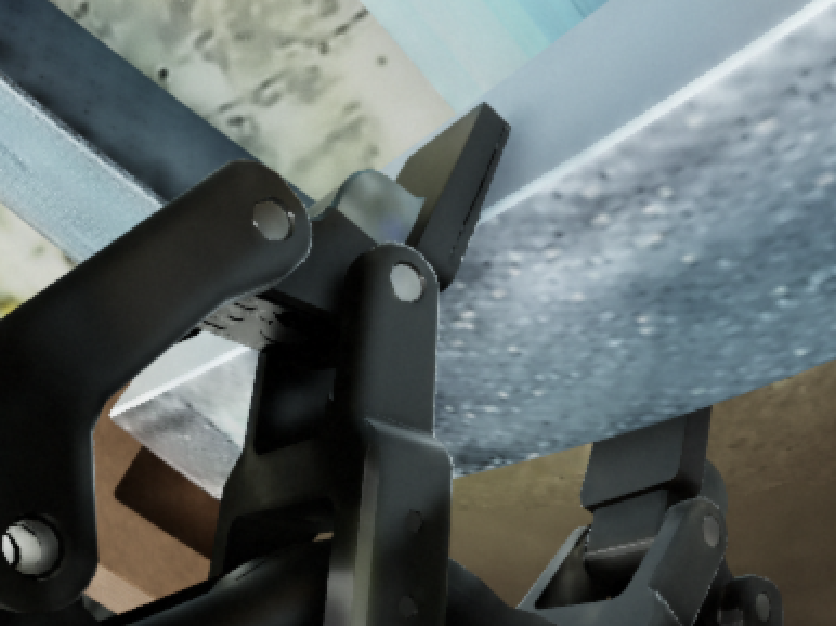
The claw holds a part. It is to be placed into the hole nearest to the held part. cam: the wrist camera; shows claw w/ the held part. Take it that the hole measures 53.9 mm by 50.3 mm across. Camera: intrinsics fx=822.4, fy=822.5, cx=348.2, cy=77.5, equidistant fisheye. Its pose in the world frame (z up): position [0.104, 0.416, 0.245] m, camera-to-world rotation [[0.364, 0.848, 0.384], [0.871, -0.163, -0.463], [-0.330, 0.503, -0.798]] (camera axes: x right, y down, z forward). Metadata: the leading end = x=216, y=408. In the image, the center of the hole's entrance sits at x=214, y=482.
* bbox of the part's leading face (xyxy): [106, 299, 313, 520]
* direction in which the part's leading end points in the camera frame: [-0.56, 0.50, 0.66]
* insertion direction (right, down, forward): [-0.52, 0.61, 0.60]
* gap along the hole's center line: 25.5 mm
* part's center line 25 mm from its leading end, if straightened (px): x=251, y=382
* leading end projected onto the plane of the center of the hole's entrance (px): x=186, y=431
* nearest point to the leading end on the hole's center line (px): x=247, y=463
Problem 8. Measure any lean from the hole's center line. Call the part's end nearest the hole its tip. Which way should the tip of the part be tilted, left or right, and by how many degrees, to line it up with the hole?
Right, 3 degrees
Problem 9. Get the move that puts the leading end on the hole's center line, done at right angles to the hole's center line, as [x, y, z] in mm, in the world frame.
[14.1, 9.4, 10.1]
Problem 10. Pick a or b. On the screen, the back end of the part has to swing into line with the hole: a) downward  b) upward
b
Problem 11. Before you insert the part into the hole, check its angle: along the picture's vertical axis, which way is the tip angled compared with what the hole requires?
Up
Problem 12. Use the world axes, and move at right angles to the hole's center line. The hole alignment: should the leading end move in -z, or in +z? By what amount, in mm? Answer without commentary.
10.1 mm +z
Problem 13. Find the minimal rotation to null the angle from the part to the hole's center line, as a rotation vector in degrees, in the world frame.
[-4, -3, 5]
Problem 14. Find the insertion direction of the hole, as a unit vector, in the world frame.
[0.55, -0.83, 0.00]
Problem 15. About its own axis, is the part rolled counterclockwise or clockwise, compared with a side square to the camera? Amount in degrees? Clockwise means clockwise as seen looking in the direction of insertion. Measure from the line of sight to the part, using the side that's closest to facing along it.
32° counterclockwise
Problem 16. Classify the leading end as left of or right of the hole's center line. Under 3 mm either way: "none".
left
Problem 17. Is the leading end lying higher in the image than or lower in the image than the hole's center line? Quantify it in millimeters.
15.9 mm higher
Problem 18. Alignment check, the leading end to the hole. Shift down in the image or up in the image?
down
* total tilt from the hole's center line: 8°
